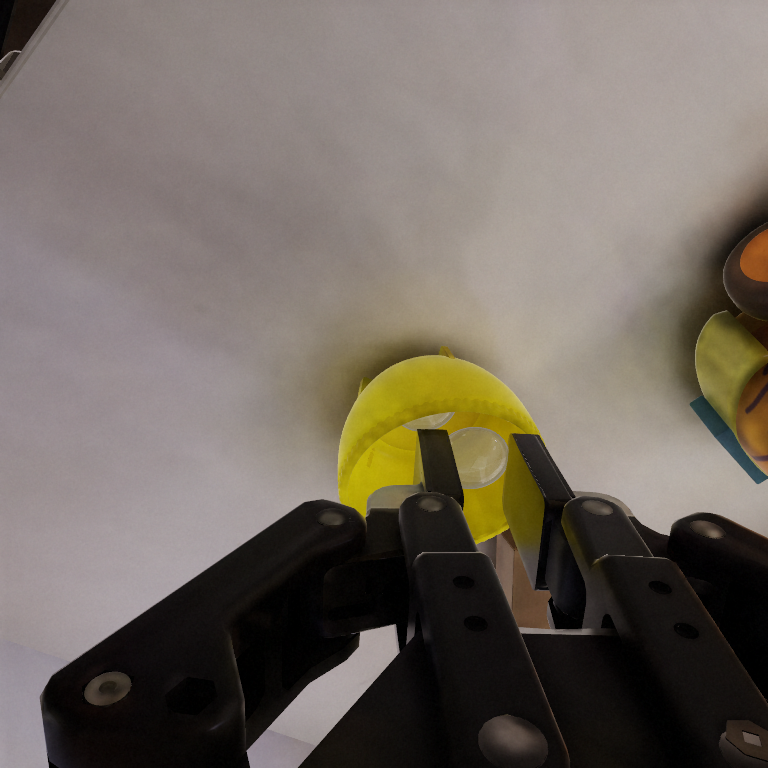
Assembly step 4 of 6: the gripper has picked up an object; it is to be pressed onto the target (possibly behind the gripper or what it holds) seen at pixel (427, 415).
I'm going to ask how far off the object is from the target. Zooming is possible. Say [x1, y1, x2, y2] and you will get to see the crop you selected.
[340, 310, 550, 520]
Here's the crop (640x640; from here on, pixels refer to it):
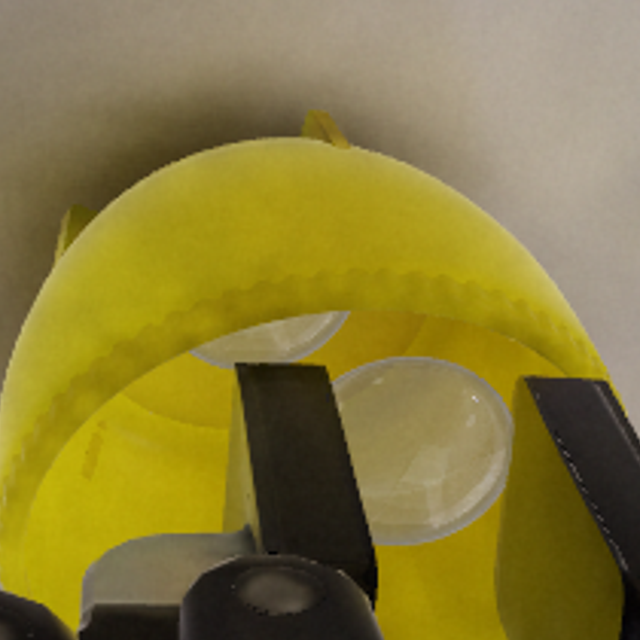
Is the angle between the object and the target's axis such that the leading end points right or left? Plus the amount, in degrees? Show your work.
Leading end at [398, 430]
10 mm back along its center line: [412, 518]
If it were straight, that would be at [426, 516]
The difference has a component of 13.9 px left
At about 12.41 px/mm, that's 13.9 / 12.41 = 1.1 mm
Its tail end leans asin(1.1 / 10) = 6° that way, so its leading end points right
=> Right, 6°
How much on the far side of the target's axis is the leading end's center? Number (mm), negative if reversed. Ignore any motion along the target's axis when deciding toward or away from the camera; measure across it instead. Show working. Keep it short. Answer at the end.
Leading end at [398, 430], target at [266, 320]
Gap along the axis ≈ 26.4 mm
Pushed straight on, it lands at [337, 236]
Its miss has a component of 61.5 px toward the camera
Scale that way ≈ 7.8 px/mm
Offset = 61.5 / 7.8 = 7.9 mm
=> -7.9
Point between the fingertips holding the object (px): [404, 480]
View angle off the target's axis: 42°
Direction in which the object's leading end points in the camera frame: [-0.01, -0.64, 0.77]
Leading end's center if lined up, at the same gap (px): [318, 517]
